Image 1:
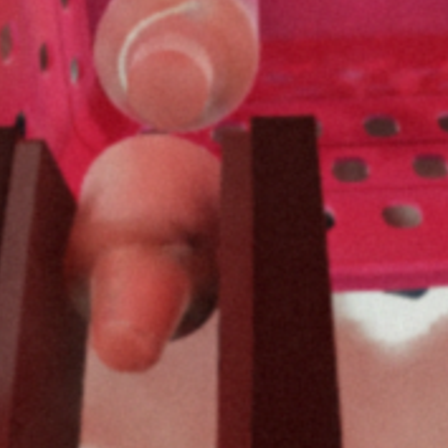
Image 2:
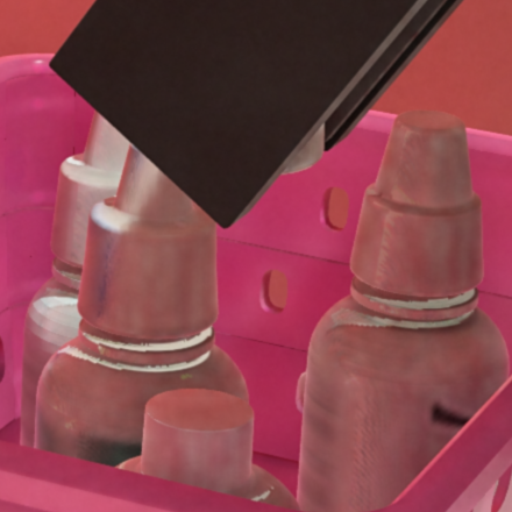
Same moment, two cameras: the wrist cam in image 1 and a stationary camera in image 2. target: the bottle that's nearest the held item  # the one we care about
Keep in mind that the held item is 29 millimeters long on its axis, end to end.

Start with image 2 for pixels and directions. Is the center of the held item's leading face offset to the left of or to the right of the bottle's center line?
Right
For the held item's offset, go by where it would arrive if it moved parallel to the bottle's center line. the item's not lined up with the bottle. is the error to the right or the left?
to the right
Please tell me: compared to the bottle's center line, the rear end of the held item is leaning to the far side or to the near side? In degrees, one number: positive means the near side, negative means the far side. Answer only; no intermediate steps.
1.2
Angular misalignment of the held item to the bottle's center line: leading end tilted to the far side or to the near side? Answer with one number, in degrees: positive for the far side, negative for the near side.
1.2
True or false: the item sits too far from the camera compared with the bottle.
True
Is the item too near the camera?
No
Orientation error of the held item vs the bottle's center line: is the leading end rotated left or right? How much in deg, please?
Left, 0.6°
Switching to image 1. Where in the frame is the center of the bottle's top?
(167, 89)
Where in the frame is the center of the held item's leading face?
(159, 202)
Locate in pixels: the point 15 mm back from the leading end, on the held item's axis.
(144, 270)
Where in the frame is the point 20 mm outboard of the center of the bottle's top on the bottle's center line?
(154, 141)
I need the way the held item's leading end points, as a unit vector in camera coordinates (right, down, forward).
[0.08, -0.46, 0.88]
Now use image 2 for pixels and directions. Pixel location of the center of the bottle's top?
(199, 408)
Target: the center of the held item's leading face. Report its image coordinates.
(240, 150)
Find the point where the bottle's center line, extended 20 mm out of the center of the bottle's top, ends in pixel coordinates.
(210, 258)
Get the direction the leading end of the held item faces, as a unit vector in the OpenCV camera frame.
[-0.07, 0.93, 0.37]
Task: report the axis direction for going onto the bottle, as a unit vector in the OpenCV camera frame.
[-0.06, 0.94, 0.35]
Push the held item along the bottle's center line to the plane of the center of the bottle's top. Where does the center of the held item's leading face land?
(222, 407)
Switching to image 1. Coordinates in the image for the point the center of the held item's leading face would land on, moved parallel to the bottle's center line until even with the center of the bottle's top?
(179, 101)
